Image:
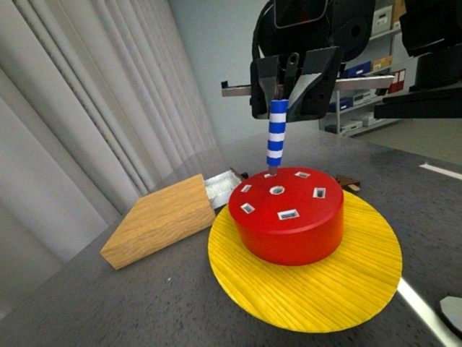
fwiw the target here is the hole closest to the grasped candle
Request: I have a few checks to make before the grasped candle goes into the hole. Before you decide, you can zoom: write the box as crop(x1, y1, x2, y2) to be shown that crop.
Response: crop(240, 130, 340, 230)
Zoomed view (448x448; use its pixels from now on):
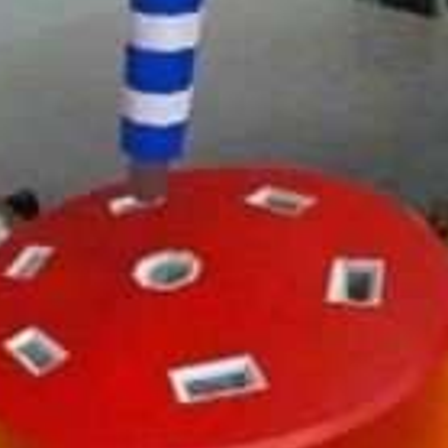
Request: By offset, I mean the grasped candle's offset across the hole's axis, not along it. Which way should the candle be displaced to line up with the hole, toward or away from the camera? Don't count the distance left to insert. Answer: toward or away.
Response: away
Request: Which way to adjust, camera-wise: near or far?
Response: Far.
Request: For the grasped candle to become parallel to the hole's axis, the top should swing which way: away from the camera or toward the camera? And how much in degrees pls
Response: 5° away
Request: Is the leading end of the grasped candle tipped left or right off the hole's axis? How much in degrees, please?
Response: 15° left
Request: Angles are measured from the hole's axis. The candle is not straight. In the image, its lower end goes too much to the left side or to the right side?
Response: left
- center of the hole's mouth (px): [166, 269]
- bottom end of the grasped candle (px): [146, 197]
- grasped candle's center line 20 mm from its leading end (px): [155, 107]
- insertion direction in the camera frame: [0.31, 0.88, 0.37]
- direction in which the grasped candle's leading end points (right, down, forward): [0.06, 0.86, 0.50]
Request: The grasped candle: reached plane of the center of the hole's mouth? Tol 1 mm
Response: no
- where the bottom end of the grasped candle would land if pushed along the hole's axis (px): [163, 276]
